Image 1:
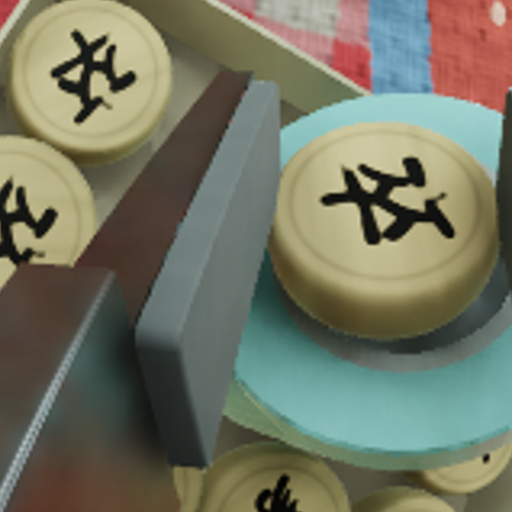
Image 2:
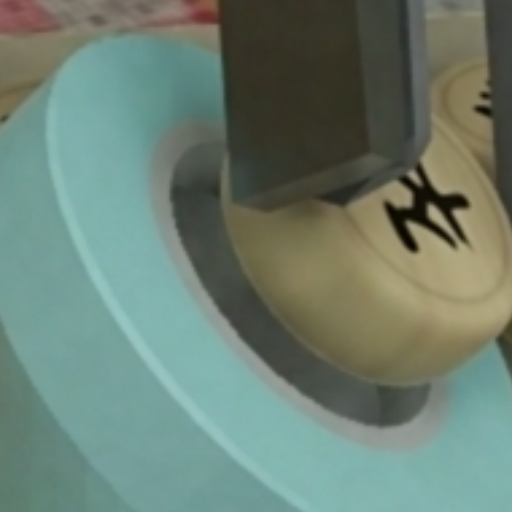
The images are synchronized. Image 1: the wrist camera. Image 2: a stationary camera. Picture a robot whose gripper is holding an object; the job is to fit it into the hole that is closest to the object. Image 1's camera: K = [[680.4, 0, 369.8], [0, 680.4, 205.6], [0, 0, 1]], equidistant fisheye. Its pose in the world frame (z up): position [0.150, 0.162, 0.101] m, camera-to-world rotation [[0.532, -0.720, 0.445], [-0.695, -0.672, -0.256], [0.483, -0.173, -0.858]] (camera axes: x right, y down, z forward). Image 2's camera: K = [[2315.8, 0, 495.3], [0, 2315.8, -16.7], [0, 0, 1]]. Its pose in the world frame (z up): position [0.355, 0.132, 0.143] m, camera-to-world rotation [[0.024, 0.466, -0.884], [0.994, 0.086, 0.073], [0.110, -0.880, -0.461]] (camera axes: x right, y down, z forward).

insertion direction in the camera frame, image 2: [-0.70, 0.64, 0.32]
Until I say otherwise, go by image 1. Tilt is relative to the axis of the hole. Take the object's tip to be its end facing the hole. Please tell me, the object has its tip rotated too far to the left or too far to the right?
Too far to the left.
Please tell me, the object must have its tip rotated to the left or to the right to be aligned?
To the right.
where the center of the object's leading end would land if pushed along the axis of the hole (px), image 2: (318, 270)
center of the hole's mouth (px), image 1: (404, 245)
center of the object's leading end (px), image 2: (330, 260)
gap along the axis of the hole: 1 mm
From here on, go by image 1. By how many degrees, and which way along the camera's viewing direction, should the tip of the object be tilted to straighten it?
5° away from the camera
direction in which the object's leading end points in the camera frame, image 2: [-0.69, 0.59, 0.42]
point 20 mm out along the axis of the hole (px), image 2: (465, 138)
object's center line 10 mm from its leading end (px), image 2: (406, 198)
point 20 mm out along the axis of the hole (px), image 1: (401, 151)
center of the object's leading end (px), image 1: (382, 251)
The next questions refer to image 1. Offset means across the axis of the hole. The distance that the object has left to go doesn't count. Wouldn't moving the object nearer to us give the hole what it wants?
No
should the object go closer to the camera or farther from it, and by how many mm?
farther from the camera, 2 mm
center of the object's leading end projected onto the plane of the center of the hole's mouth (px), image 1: (382, 257)
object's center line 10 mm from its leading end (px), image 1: (385, 202)
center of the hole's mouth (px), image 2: (304, 280)
